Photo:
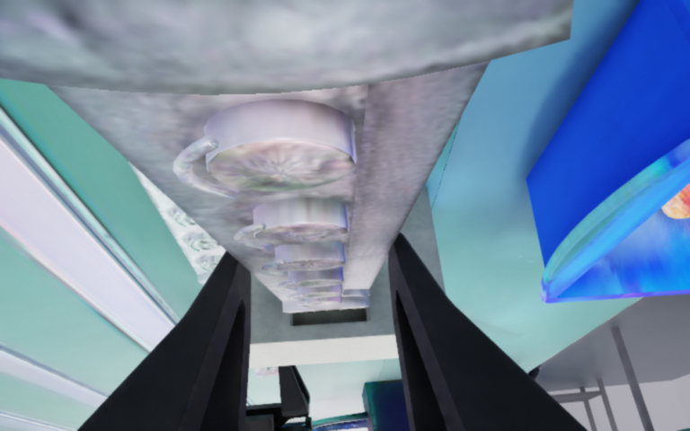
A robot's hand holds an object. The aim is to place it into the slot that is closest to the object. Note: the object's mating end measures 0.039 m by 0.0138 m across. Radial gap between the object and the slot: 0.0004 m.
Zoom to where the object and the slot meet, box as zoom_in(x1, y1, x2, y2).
zoom_in(140, 20, 520, 400)
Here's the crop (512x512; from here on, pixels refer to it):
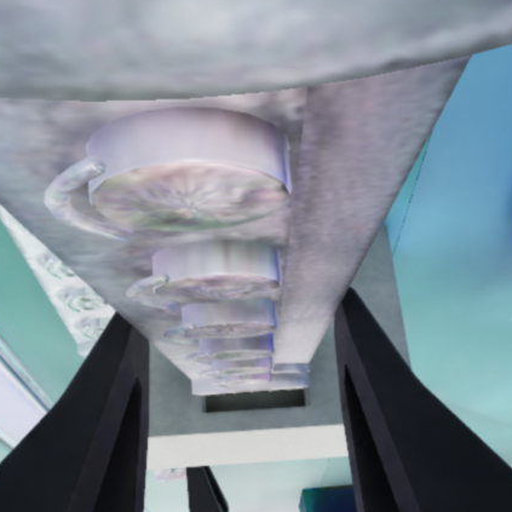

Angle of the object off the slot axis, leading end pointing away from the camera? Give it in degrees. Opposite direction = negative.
14

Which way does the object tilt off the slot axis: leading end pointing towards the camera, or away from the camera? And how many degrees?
14° away

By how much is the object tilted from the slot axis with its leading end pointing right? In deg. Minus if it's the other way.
1

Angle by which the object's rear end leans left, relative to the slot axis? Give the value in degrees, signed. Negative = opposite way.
1

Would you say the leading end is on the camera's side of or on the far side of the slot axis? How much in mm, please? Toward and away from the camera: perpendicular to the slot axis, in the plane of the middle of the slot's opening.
0.2 mm to the far side

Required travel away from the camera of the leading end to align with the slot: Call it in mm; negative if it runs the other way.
-0.2

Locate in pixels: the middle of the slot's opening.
[255, 390]

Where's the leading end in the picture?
[250, 371]

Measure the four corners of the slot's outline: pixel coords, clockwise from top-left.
[200, 374], [307, 368], [311, 406], [201, 413]

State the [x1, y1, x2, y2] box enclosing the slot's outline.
[200, 368, 311, 413]

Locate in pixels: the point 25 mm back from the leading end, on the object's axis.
[248, 363]

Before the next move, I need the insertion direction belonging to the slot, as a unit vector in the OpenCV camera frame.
[-0.02, 0.48, 0.88]

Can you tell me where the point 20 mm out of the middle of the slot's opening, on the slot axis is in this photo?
[255, 371]

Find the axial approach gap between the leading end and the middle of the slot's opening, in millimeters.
19.3

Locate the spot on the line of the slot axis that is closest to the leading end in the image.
[255, 372]

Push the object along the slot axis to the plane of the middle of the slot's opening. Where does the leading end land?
[250, 389]

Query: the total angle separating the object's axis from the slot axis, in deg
14
